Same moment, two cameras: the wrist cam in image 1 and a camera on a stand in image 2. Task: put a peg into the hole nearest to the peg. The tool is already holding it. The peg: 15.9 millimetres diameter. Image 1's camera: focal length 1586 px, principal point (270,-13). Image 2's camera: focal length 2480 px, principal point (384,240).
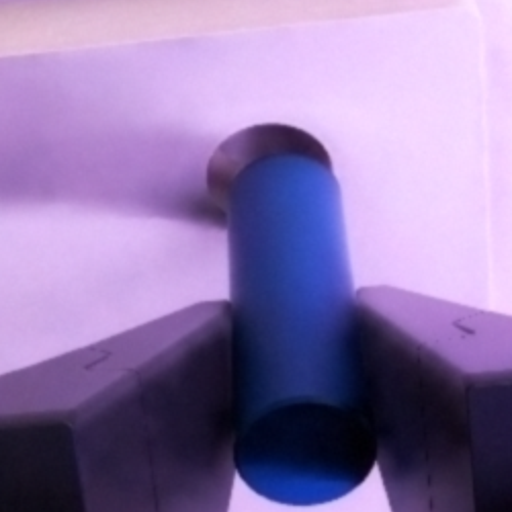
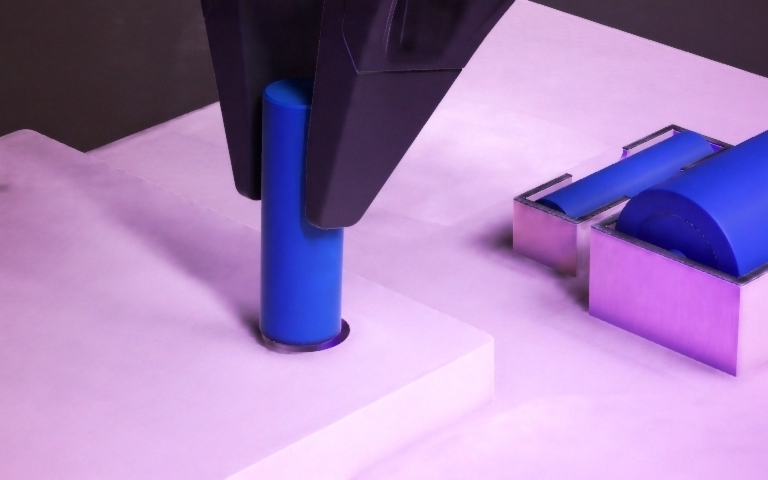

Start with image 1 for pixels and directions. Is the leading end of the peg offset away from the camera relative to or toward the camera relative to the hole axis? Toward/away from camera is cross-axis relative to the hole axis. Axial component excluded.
Away
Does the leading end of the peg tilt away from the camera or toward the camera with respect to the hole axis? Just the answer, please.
Away
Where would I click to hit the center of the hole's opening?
(269,175)
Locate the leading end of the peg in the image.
(284,199)
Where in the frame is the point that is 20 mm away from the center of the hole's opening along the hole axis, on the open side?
(276,271)
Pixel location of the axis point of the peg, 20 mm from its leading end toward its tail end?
(291,289)
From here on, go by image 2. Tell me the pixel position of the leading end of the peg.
(300,330)
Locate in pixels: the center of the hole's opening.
(305,330)
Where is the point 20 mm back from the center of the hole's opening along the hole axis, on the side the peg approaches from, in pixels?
(302,238)
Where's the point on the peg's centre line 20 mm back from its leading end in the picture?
(302,235)
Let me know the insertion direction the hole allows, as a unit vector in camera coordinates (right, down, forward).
[0.02, 0.90, 0.44]
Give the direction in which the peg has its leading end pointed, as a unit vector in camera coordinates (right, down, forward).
[-0.03, 0.91, 0.40]
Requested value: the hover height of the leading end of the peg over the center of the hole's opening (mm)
2 mm
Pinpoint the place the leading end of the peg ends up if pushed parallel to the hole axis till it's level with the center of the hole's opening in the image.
(300,338)
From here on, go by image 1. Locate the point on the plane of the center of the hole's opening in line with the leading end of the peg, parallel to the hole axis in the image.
(283,191)
